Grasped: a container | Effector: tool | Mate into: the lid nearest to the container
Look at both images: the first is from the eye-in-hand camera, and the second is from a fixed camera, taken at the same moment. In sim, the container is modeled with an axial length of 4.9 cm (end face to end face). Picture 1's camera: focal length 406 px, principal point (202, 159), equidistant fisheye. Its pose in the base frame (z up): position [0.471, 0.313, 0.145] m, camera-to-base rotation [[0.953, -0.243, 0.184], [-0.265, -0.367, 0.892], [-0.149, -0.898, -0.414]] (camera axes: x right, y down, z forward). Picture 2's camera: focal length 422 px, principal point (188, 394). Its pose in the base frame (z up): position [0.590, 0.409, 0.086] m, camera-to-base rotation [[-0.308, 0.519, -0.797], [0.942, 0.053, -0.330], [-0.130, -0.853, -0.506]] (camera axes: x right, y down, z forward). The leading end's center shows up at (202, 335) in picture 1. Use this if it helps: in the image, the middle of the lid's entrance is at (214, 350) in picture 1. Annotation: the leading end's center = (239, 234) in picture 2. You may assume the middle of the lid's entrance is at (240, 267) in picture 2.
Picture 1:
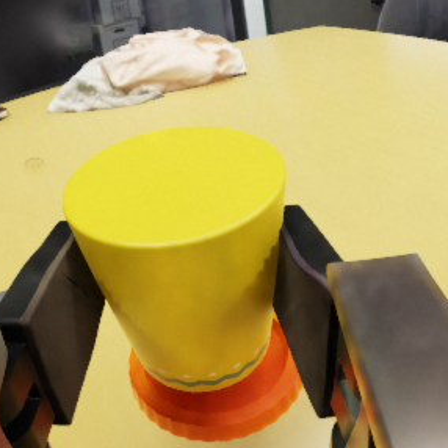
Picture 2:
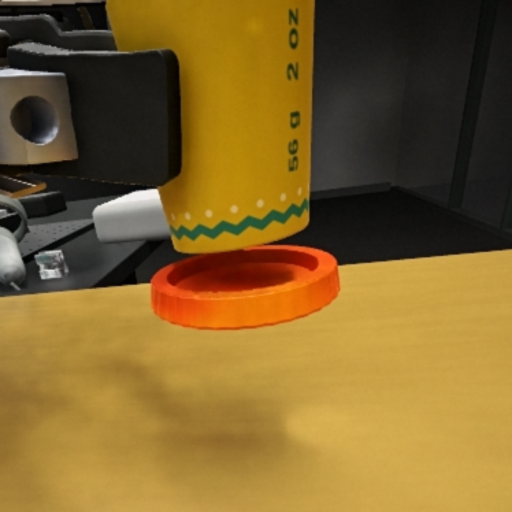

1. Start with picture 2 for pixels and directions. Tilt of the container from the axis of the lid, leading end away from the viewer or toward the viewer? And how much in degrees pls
0°
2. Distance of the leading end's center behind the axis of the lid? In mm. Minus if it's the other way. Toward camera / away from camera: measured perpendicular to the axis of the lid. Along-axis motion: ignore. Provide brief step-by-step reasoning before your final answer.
Picture 2: leading end at (239, 234), lid at (240, 267)
Picture 1: leading end at (202, 335), lid at (214, 350)
Let g be the gap along the axis, d the offset away from picture 2's camera, and s the offset to the right in picture 2
s ≈ 0.3 mm
In picture 2 it looks 8.1 mm out along the axis: 0.97 g + 0.25 d = 8.1
In picture 1 it looks -2.2 mm across the axis (right is positive): -0.94 d - 0.35 s = -2.2
Solving: g = 7.8 mm, d = 2.2 mm
Final answer: 2.2
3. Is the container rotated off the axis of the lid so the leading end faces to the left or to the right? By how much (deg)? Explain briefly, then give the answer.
Leading end at (239, 234)
30 mm back along its center line: (221, 95)
If it were straight, that would be at (230, 93)
The difference has a component of 9.1 px to the left
At about 4.55 px/mm, that's 9.1 / 4.55 = 2.0 mm
Its back end leans asin(2.0 / 30) = 4° that way, so its leading end points to the right
Final answer: 4° right
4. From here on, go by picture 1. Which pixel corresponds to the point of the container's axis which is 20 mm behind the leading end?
(192, 282)
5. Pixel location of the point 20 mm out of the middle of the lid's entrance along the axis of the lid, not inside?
(203, 300)
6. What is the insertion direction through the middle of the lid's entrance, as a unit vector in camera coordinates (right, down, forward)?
[0.15, 0.90, 0.41]
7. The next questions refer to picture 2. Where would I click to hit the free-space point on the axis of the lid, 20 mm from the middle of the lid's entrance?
(234, 183)
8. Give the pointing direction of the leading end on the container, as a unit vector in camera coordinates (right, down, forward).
[0.19, 0.85, 0.49]
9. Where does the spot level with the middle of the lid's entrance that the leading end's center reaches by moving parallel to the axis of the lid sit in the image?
(241, 265)
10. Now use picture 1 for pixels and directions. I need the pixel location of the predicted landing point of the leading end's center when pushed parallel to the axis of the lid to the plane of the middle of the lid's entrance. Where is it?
(206, 353)
